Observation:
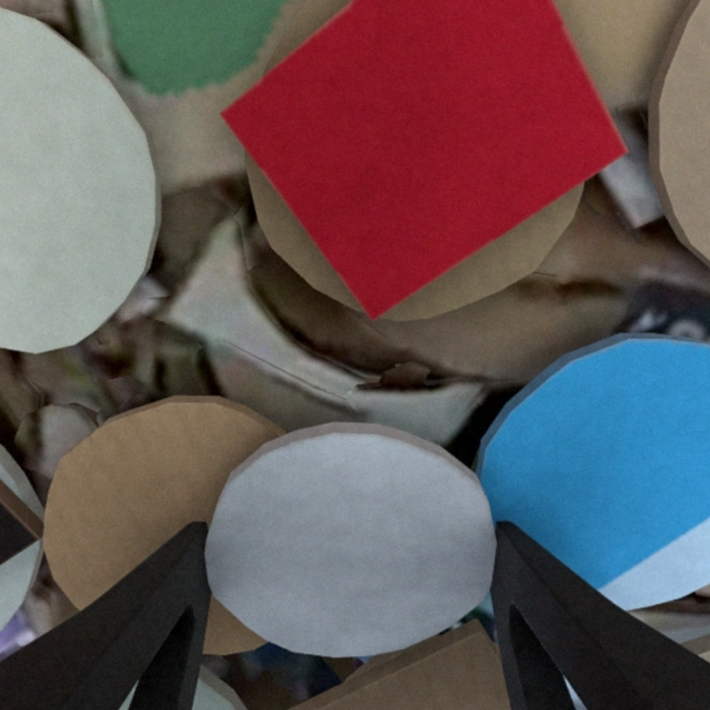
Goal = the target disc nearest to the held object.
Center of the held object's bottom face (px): (351, 546)
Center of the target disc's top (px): (189, 540)
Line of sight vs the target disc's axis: 37°
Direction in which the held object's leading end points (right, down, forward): [-0.02, -0.43, 0.90]
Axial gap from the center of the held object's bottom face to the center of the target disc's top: 3.4 mm
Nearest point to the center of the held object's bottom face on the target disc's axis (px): (185, 550)
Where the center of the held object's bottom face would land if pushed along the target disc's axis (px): (350, 536)
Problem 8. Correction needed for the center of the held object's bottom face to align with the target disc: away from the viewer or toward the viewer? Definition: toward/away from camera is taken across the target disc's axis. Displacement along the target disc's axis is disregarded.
Away
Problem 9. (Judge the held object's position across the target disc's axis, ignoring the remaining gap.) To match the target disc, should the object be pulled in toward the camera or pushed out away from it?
Pushed out
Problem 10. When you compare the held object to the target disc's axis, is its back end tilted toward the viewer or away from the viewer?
Away
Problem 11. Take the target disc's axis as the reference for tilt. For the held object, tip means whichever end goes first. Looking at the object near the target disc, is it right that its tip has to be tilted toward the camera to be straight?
No
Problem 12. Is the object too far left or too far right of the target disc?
right
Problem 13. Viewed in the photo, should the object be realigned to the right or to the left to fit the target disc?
Left
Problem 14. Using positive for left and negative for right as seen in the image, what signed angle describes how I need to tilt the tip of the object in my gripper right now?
-2°
